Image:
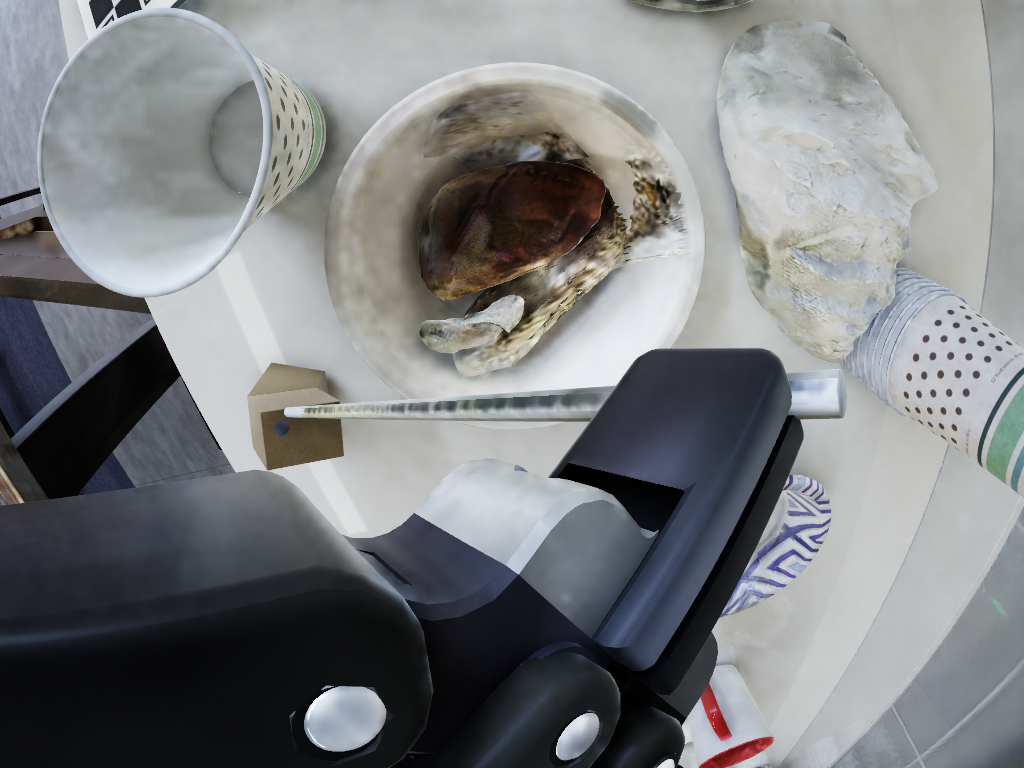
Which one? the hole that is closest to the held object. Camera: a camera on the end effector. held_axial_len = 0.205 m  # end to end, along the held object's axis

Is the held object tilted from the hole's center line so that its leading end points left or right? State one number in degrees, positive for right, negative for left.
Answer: -4
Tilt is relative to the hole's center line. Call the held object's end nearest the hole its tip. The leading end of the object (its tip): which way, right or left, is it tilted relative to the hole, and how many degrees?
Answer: Left, 4°
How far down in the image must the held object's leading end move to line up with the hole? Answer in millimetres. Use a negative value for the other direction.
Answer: 7.5
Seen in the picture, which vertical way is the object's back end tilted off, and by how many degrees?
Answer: Up, 12°
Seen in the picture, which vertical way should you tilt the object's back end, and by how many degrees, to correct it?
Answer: Down, 12°
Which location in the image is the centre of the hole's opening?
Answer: (282, 428)
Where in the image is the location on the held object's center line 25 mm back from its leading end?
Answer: (305, 411)
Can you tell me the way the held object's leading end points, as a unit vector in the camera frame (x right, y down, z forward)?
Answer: [-0.66, 0.05, 0.75]
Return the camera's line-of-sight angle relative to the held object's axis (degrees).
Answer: 16
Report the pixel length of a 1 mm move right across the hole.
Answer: 2.2
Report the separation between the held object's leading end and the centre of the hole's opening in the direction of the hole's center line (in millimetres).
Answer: 3.0
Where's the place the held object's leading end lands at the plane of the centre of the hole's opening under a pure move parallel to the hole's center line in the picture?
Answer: (287, 410)
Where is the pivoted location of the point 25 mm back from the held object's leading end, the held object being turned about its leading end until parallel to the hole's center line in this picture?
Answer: (303, 425)
